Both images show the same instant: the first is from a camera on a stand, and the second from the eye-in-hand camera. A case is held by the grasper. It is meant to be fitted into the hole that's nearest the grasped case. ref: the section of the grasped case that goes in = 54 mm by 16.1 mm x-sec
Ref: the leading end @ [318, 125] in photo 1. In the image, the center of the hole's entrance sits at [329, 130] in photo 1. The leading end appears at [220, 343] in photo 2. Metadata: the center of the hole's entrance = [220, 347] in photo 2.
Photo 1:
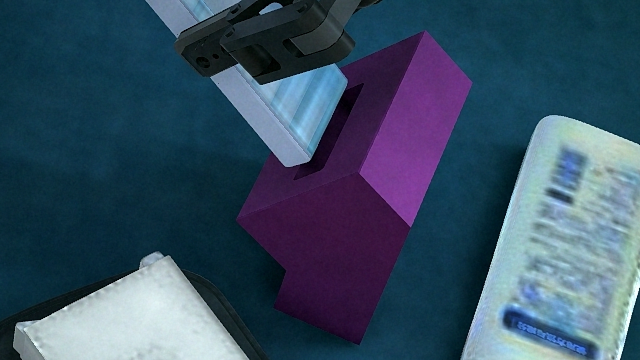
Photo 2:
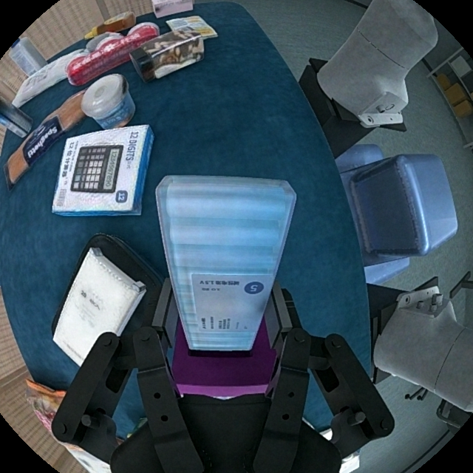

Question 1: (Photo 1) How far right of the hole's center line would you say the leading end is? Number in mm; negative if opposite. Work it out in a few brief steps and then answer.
Leading end at [318, 125], hole at [329, 130]
Gap along the axis ≈ 5.1 mm
Pushed straight in, it lands at [325, 132]
Its miss has a component of 3.6 px left
Scale that way ≈ 2.19 px/mm
Offset = 3.6 / 2.19 = 1.6 mm
Final answer: -1.6

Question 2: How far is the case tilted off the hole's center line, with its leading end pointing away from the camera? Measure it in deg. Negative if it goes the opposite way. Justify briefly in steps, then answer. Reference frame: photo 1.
Leading end at [318, 125]
20 mm back along its center line: [293, 94]
If it were straight, that would be at [290, 95]
The difference has a component of 1.3 px closer to the camera
At about 0.78 px/mm, that's 1.3 / 0.78 = 1.7 mm
Its tail end leans asin(1.7 / 20) = 5° that way, so its leading end points farther from the camera
Final answer: 5

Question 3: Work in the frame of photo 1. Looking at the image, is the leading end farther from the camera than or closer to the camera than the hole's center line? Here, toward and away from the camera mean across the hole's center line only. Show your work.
Photo 1: leading end at [318, 125], hole at [329, 130]
Photo 2: leading end at [220, 343], hole at [220, 347]
Let g be the gap along the axis, d the offset away from photo 1's camera, and s the offset to the right in photo 1
s ≈ -1.7 mm
In photo 1 it looks 5.3 mm out along the axis: 0.93 g + 0.38 d = 5.3
In photo 2 it looks -0.1 mm across the axis (right is positive): 0.69 d + 0.73 s = -0.1
Solving: g = 5.0 mm, d = 1.7 mm
Final answer: Farther
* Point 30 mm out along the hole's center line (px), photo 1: [286, 86]
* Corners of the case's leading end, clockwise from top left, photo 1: [325, 89], [350, 81], [311, 162], [285, 169]
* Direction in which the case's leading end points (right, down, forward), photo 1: [0.56, 0.69, 0.47]
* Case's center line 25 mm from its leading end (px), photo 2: [220, 331]
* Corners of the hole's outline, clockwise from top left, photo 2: [189, 337], [251, 338], [253, 357], [187, 356]
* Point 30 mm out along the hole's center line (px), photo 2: [220, 330]
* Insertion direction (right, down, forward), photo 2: [-0.07, 0.86, 0.51]
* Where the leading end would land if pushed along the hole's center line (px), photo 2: [220, 345]
